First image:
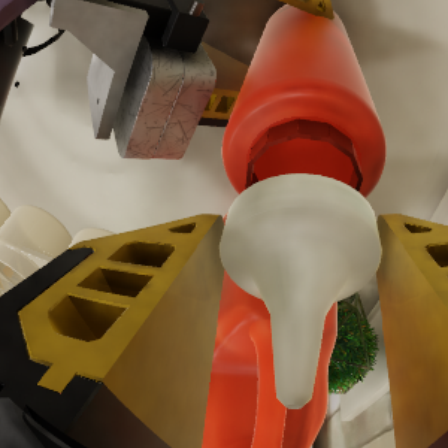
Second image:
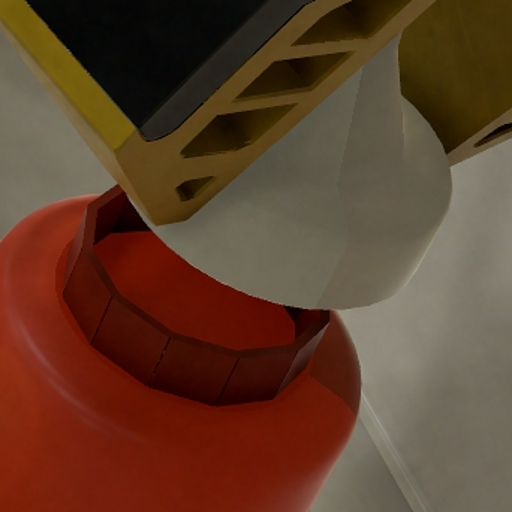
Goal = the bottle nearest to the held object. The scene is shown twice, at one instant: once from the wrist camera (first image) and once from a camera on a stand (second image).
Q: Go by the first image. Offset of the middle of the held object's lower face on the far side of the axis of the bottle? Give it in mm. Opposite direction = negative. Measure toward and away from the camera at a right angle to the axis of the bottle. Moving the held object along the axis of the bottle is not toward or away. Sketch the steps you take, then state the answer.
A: The first image: leading end at (301, 230), bottle at (303, 184)
The second image: leading end at (267, 201), bottle at (208, 261)
Let g be the gap along the axis, d the offset away from the first image's camera, and s the offset to the right in the first image
s ≈ -0.6 mm
In the first image it looks 12.5 mm out along the axis: 0.62 g + 0.79 d = 12.5
In the second image it looks 9.9 mm out along the axis: 0.8 g - 0.35 d + 0.48 s = 9.9
Solving: g = 14.6 mm, d = 4.3 mm
Final answer: +4.3

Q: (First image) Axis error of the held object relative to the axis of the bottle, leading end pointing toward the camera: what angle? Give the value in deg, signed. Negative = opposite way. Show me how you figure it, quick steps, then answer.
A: If it were straight, the held object would be seen about 45° from end-on
It's seen about 45° from end-on
Its back end leans 45 - 45 = 0°
Final answer: 0

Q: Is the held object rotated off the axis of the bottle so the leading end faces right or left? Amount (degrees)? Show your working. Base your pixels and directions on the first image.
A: Leading end at (301, 230)
30 mm back along its center line: (297, 324)
If it were straight, that would be at (299, 325)
The difference has a component of 2.4 px left
At about 4.74 px/mm, that's 2.4 / 4.74 = 0.5 mm
Its back end leans asin(0.5 / 30) = 1° that way, so its leading end points right
Final answer: Right, 1°

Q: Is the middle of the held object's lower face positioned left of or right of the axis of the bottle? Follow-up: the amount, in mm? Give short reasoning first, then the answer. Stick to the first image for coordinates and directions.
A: Leading end at (301, 230), bottle at (303, 184)
Gap along the axis ≈ 14.6 mm
Pushed straight on, it lands at (301, 196)
Its miss has a component of 2.0 px left
Scale that way ≈ 3.39 px/mm
Offset = 2.0 / 3.39 = 0.6 mm
Final answer: Left, 0.6 mm
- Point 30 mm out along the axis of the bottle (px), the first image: (303, 262)
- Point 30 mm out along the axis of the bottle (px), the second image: (295, 83)
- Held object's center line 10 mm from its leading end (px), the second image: (296, 140)
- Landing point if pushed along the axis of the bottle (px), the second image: (225, 285)

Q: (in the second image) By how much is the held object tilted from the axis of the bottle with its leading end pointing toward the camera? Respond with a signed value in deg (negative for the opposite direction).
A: 0
